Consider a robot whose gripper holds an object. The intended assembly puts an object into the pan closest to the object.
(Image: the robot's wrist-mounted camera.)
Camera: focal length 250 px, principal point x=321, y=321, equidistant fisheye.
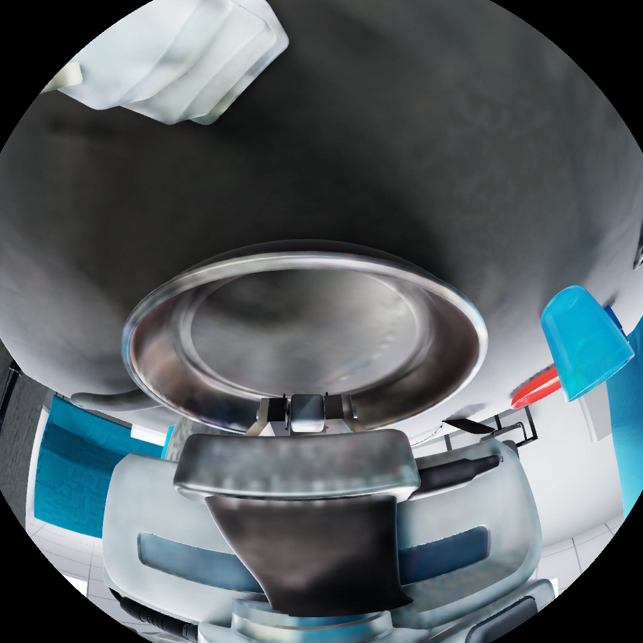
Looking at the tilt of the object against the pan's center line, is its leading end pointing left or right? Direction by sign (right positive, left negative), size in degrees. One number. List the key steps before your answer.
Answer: Leading end at x=307, y=399
10 mm back along its center line: x=307, y=414
If it were straight, that would be at x=307, y=415
The difference has a component of 0.3 px left
At about 1.76 px/mm, that's 0.3 / 1.76 = 0.2 mm
Its tail end leans asin(0.2 / 10) = 1° that way, so its leading end points right
Answer: +1
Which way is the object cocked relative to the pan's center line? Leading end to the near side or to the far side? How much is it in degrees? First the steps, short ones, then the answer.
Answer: If it were straight, the object would be seen about 70° from end-on
It's seen about 61° from end-on
Its tail end leans 70 - 61 = 9° to the near side, so its leading end points to the far side
Answer: 9 degrees to the far side
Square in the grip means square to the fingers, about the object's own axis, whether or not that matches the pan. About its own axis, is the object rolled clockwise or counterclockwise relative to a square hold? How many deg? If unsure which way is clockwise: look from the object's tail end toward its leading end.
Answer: 5 degrees clockwise
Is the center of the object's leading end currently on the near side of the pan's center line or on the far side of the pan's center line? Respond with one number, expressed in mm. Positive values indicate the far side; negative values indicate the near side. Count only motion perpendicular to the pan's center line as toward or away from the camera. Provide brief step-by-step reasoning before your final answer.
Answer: Leading end at x=307, y=399, pan at x=305, y=404
Gap along the axis ≈ 3.9 mm
Pushed straight in, it lands at x=306, y=393
Its miss has a component of 10.5 px to the near side
Scale that way ≈ 0.55 px/mm
Offset = 10.5 / 0.55 = 19.1 mm
Answer: -19.1
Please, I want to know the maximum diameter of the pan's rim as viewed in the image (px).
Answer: 350
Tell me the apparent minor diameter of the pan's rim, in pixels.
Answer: 167
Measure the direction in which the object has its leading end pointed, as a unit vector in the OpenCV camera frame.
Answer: [-0.05, -0.68, 0.73]
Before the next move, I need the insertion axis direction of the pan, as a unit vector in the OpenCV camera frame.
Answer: [-0.06, -0.78, 0.62]
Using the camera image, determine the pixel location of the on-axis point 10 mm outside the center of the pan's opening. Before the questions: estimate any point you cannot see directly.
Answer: x=305, y=418
